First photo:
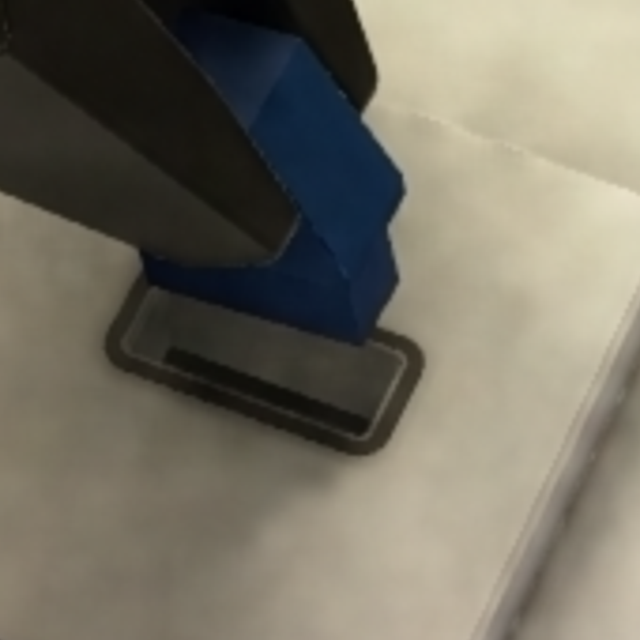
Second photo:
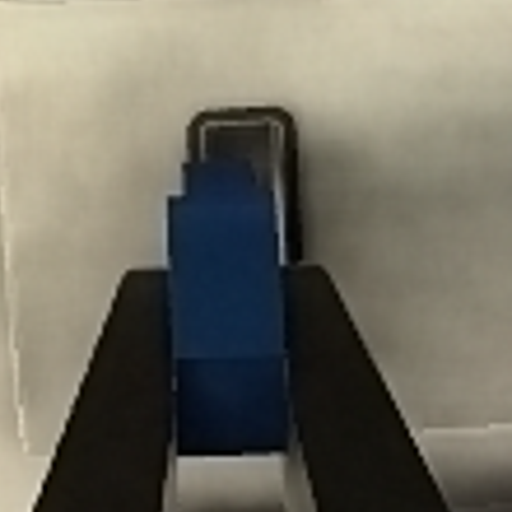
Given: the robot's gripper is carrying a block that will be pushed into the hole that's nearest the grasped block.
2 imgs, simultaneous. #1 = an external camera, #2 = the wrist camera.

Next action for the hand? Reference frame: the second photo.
Tilt the block's back end 10° closer to the camera, pivoting on its leading end. Shift the block 0.0031 m right. Then slide it straight in.
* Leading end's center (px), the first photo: [273, 282]
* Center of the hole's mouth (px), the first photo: [264, 353]
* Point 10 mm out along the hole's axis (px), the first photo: [263, 282]
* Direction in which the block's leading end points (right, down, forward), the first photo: [0.12, 0.62, 0.78]
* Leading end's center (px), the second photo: [219, 242]
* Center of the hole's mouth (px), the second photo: [246, 217]
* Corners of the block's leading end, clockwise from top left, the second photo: [182, 161], [252, 159], [253, 319], [187, 321]
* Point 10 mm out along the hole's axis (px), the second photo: [252, 252]
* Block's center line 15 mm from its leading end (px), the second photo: [225, 330]
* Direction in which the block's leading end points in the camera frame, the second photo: [-0.03, -0.32, 0.95]
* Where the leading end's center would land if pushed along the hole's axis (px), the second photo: [217, 224]
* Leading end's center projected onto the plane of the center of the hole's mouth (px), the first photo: [274, 318]
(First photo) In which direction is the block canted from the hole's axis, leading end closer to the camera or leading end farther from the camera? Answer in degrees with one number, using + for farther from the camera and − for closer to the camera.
-5
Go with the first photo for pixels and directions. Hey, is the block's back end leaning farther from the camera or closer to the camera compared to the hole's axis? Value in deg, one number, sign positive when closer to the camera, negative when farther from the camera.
-5
